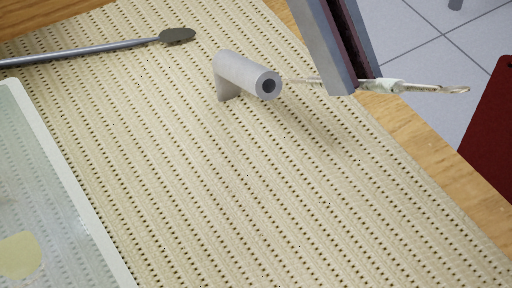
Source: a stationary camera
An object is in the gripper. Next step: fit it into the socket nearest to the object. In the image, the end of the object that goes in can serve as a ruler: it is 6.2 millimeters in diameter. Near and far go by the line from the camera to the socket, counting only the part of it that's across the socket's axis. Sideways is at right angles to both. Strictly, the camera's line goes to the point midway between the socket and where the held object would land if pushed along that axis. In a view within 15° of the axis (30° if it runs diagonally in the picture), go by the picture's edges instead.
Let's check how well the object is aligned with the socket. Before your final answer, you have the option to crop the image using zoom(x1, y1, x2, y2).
zoom(230, 10, 330, 110)
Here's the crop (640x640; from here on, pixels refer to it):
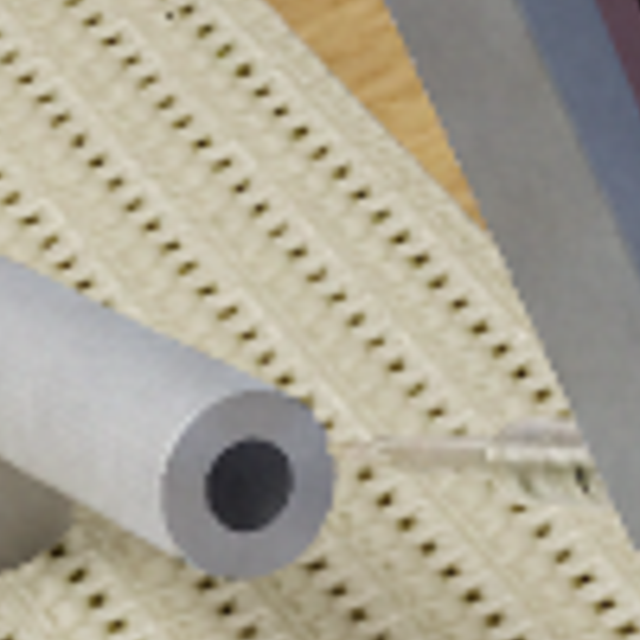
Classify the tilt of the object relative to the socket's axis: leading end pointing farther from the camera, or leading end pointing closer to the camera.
farther
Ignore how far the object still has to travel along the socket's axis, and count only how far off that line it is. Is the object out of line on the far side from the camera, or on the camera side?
On the camera side, 6 mm.
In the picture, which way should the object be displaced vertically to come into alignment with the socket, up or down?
Down
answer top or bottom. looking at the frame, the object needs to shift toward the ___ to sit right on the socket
bottom
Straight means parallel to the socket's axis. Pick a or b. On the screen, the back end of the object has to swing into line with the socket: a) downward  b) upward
a
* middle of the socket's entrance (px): [249, 485]
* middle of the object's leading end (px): [330, 448]
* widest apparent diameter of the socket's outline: 97 px
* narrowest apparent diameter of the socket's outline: 85 px
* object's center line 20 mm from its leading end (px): [427, 454]
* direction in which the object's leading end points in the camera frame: [-0.34, -0.09, 0.94]
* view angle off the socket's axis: 28°
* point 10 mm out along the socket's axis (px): [301, 512]
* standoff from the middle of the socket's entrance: 20 mm
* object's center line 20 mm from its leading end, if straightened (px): [445, 505]
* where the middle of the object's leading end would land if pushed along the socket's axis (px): [223, 395]
